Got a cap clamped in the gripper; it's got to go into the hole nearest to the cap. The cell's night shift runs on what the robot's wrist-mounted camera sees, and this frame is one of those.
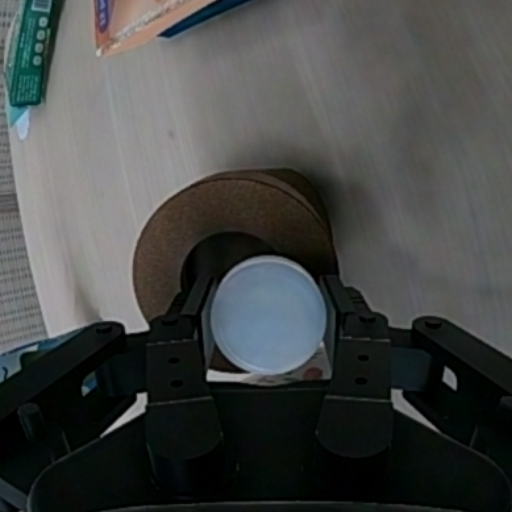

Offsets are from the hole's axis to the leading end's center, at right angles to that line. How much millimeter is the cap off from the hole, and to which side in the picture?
14.7 mm to the right
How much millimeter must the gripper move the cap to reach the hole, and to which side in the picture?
14.7 mm to the left
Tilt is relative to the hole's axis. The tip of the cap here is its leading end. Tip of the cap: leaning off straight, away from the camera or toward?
Away
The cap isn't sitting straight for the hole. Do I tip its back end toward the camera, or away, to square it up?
Away
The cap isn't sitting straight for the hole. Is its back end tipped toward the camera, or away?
Toward
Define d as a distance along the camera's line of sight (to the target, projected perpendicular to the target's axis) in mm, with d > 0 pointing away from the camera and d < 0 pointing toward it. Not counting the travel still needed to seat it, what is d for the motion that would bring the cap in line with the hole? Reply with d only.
-4.6
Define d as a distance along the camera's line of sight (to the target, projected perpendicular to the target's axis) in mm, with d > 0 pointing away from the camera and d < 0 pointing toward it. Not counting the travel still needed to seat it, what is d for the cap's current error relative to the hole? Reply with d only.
4.6
